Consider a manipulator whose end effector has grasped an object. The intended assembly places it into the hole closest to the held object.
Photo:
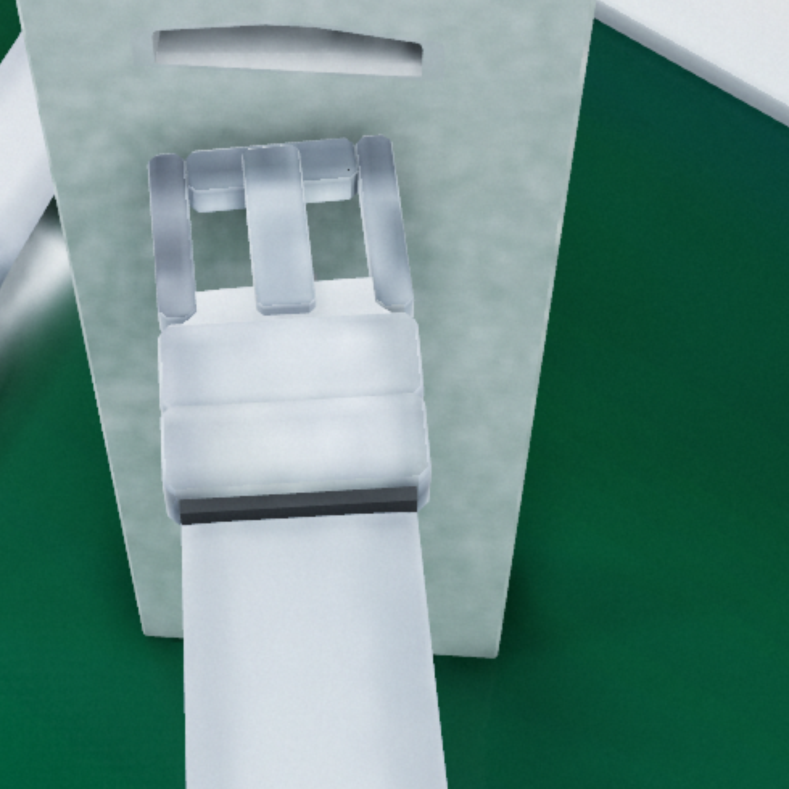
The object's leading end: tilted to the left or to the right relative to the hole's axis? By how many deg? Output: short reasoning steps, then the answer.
Leading end at [272, 146]
50 mm back along its center line: [297, 676]
If it were straight, that would be at [207, 669]
The difference has a component of 89.4 px to the right
At about 13.81 px/mm, that's 89.4 / 13.81 = 6.5 mm
Its tail end leans asin(6.5 / 50) = 7° that way, so its leading end points to the left
Final answer: left, 7 degrees

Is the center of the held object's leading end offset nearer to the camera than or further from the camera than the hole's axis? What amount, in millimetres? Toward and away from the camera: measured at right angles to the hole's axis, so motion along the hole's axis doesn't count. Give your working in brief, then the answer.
Leading end at [272, 146], hole at [287, 48]
Gap along the axis ≈ 3.8 mm
Pushed straight in, it lands at [276, 111]
Its miss has a component of 64.4 px further from the camera
Scale that way ≈ 9.26 px/mm
Offset = 64.4 / 9.26 = 7.0 mm
Final answer: further, 7.0 mm

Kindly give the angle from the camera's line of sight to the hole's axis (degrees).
43 degrees

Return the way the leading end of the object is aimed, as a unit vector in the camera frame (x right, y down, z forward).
[-0.05, -0.91, 0.40]
